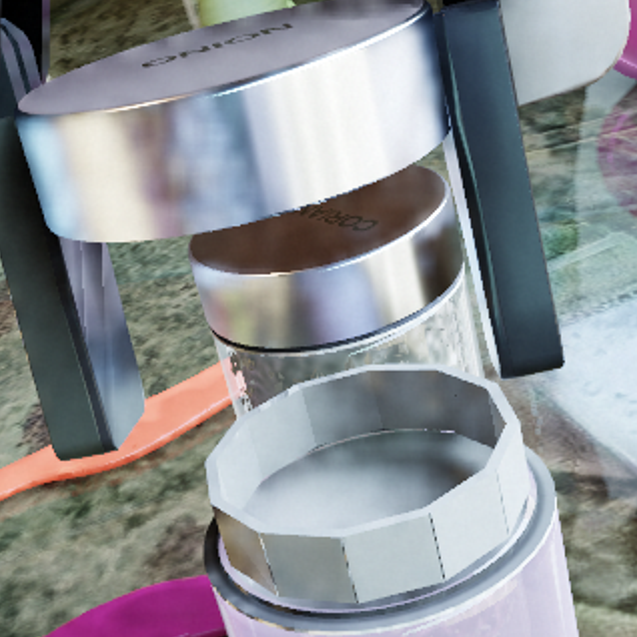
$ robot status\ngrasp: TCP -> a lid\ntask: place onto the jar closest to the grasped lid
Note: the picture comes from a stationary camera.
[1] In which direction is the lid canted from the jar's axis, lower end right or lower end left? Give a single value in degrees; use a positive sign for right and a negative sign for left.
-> -1.1

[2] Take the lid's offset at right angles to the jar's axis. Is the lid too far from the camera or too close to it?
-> Too close to the camera, by 0.8 mm.

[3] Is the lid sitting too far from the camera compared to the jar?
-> No

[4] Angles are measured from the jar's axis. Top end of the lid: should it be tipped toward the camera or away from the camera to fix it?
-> toward

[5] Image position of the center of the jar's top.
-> [356, 442]

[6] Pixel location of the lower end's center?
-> [245, 168]

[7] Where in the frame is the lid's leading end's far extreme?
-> [237, 128]

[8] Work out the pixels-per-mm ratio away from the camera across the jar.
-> 4.3

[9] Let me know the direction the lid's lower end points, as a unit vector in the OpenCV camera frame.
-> [0.24, 0.89, 0.39]

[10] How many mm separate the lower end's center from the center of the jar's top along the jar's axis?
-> 36.2 mm

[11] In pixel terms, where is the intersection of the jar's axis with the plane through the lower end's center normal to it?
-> [285, 155]

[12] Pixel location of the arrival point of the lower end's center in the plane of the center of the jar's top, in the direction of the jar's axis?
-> [321, 454]
